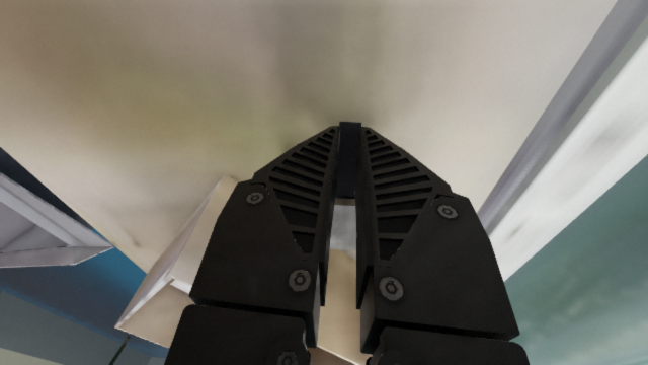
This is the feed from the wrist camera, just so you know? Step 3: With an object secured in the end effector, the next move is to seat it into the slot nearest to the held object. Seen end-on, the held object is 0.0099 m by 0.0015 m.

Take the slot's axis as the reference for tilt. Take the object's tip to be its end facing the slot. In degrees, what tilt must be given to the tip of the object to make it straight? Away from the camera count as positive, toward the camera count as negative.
+15°

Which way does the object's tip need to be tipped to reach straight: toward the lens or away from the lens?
Away from the lens, by 15°.

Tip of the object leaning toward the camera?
Yes

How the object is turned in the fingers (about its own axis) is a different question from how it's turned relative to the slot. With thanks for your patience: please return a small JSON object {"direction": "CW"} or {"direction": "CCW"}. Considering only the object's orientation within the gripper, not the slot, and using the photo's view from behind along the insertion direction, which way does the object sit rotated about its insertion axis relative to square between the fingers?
{"direction": "CW"}

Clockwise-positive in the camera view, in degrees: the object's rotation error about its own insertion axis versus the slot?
11°

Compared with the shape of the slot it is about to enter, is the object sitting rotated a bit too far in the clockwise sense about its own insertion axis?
Yes
